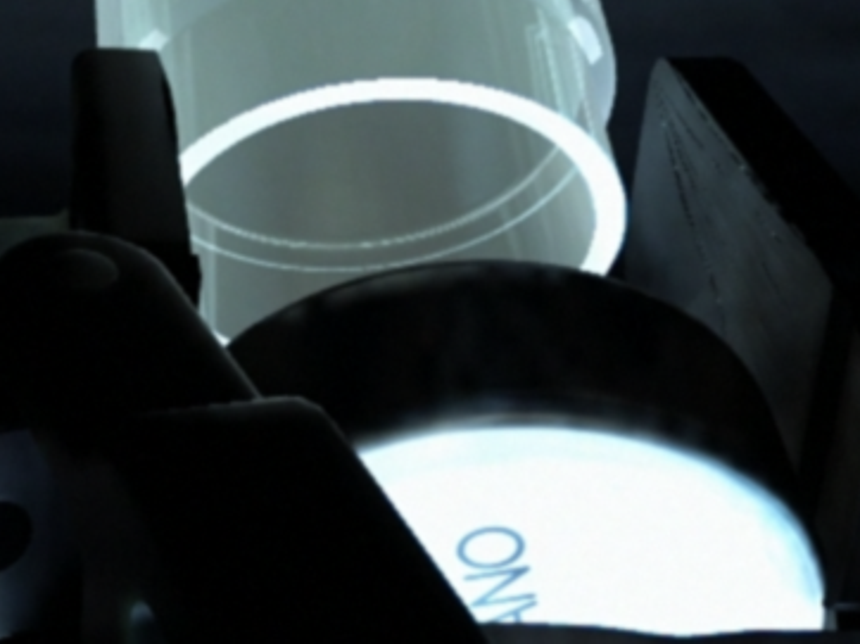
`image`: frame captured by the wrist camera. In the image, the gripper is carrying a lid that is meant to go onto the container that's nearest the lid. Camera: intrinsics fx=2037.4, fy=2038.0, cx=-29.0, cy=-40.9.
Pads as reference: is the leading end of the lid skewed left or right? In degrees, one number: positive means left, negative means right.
-1
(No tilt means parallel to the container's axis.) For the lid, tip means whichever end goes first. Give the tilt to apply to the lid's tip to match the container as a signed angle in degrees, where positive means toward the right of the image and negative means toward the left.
+2°
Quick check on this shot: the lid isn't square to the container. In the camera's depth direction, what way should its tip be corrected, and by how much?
Toward the camera, 9°
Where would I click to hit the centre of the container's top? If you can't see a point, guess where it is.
(376, 244)
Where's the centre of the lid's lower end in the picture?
(453, 484)
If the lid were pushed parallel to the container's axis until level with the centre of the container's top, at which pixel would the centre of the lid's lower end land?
(412, 239)
